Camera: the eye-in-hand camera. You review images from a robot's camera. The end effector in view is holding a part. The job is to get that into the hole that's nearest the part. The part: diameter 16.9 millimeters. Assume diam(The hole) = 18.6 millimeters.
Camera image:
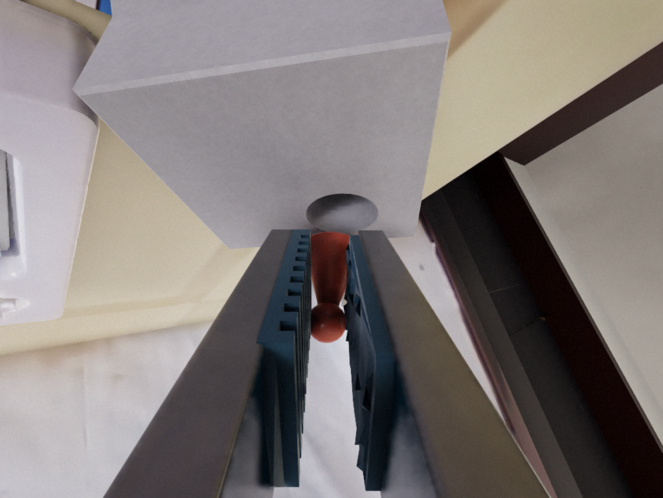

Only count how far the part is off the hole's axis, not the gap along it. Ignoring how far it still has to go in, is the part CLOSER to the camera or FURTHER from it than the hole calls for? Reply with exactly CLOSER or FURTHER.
FURTHER

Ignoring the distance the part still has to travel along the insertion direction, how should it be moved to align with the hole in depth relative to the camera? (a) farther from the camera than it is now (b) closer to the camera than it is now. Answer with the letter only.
b

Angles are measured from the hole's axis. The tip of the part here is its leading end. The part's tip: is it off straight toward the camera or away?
Away, by 3°.

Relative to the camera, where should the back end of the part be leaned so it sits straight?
Away from the camera

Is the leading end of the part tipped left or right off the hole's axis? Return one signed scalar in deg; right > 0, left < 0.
4

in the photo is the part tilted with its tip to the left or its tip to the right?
right
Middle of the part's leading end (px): x=332, y=246
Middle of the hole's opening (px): x=341, y=215
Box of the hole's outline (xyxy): [306, 193, 378, 233]
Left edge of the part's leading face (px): x=302, y=245
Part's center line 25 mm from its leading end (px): x=325, y=336
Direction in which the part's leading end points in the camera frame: [0.07, -0.87, 0.49]
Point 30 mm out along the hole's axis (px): x=343, y=332
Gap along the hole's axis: 4.5 mm
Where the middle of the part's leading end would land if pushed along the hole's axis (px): x=332, y=232
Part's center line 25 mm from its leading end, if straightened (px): x=332, y=338
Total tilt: 5°
